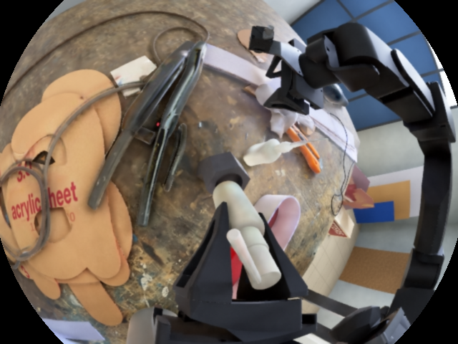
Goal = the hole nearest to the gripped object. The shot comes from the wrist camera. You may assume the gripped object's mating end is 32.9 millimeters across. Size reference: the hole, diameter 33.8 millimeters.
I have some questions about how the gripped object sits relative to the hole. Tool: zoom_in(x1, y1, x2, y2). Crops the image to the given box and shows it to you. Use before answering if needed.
zoom_in(150, 130, 340, 320)
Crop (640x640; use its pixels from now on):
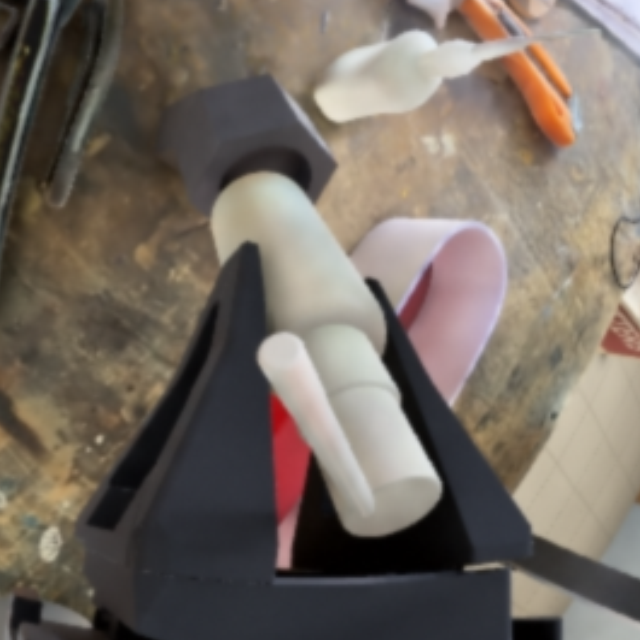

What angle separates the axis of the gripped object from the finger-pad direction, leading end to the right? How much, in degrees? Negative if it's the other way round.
-0.7

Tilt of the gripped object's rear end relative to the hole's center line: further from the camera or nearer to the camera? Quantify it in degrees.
19.2° nearer

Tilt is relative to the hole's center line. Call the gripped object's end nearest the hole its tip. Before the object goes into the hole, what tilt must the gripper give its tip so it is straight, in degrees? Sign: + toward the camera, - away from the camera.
+19.2°

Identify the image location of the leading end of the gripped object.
[260, 216]

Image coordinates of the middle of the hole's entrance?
[266, 185]

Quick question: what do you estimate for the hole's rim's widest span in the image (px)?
96

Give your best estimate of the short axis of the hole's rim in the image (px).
70

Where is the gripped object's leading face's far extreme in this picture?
[277, 254]

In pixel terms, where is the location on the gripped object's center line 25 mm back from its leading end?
[275, 251]

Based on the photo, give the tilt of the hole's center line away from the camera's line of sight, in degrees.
43.4

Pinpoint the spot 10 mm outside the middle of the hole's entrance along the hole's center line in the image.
[274, 203]

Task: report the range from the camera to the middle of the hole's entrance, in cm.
19.4 cm

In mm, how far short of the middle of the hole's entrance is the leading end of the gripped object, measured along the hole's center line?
13.3 mm

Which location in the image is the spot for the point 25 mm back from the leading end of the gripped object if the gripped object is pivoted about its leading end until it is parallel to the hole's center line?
[283, 271]

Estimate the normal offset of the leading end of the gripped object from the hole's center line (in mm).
6.3
